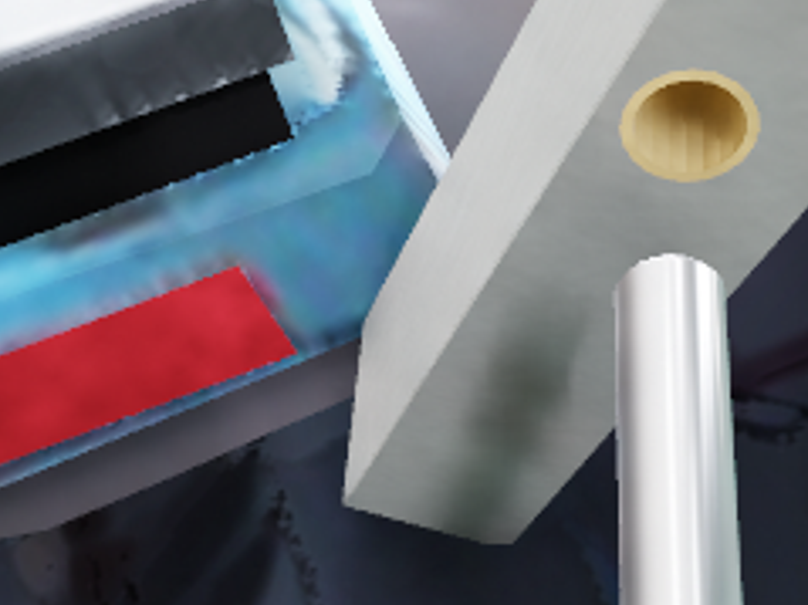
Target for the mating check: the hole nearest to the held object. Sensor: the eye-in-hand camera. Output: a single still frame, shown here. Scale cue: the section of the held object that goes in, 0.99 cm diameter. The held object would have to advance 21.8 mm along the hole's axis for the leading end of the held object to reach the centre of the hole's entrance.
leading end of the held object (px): (669, 284)
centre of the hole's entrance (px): (689, 128)
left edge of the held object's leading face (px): (614, 287)
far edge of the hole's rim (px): (690, 172)
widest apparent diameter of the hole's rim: 114 px
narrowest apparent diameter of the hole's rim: 91 px
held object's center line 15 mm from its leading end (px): (674, 427)
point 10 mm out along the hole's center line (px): (691, 201)
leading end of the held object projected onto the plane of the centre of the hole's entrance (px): (666, 115)

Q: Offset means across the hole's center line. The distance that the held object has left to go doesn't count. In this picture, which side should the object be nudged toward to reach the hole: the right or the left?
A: It should be nudged toward the right.

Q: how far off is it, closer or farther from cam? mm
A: closer, 1.7 mm

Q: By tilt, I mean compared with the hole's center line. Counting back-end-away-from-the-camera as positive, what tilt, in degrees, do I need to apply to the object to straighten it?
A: -6 degrees
